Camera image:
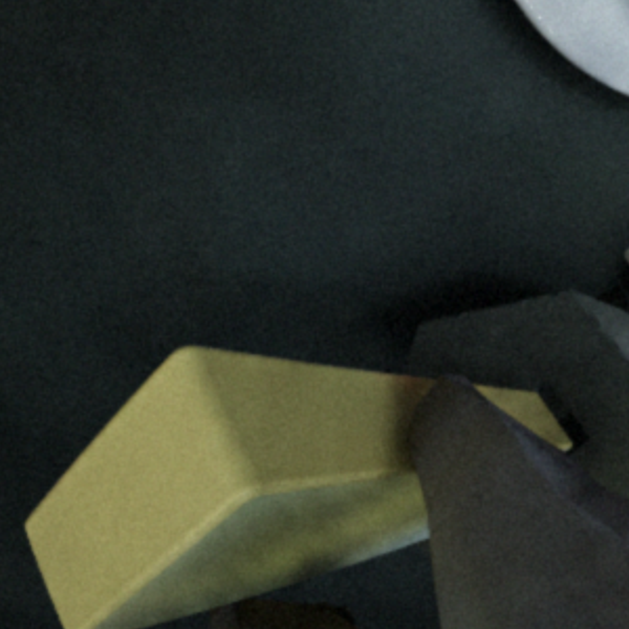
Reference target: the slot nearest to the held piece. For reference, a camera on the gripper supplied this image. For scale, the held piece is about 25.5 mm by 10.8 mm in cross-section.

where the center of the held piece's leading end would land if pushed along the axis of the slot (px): (511, 458)
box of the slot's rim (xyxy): [438, 379, 590, 528]

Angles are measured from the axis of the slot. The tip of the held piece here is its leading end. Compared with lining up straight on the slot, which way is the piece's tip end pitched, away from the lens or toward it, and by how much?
Away from the lens, 5.9°

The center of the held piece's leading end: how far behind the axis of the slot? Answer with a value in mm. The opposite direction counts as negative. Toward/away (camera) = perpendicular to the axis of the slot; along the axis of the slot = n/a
0.0

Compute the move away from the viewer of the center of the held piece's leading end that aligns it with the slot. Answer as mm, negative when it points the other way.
0.0
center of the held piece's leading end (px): (496, 461)

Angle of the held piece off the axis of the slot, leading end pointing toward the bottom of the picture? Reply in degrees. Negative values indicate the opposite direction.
0.6
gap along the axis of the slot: 5.9 mm

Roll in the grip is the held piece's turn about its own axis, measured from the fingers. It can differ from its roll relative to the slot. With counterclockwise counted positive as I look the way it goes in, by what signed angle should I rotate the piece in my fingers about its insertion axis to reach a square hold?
2.4°

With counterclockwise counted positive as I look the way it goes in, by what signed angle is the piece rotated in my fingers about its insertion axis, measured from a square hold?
-2.4°
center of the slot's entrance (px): (510, 456)

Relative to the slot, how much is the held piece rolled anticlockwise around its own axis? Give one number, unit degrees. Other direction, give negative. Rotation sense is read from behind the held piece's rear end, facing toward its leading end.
-2.0

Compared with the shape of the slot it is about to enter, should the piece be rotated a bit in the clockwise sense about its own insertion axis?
No
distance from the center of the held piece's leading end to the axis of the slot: 0.4 mm
